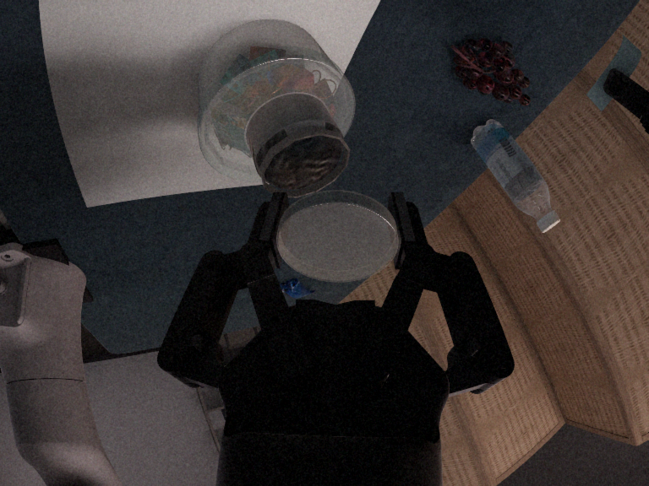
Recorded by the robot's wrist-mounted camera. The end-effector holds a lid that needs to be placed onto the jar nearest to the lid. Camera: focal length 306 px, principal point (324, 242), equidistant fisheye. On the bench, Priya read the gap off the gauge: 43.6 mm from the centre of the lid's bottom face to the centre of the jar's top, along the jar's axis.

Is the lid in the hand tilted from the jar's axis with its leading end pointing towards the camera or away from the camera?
Away
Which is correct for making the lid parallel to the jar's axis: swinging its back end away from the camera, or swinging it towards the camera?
Away
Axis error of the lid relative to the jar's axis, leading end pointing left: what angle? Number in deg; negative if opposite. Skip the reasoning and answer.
-19
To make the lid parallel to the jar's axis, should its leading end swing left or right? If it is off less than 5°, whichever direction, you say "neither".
Left
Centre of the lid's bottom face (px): (337, 236)
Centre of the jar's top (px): (307, 168)
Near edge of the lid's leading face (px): (325, 190)
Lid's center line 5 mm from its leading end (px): (337, 244)
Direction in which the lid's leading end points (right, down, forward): [0.05, -0.75, 0.66]
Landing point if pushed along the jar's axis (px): (307, 171)
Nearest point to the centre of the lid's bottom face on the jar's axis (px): (337, 234)
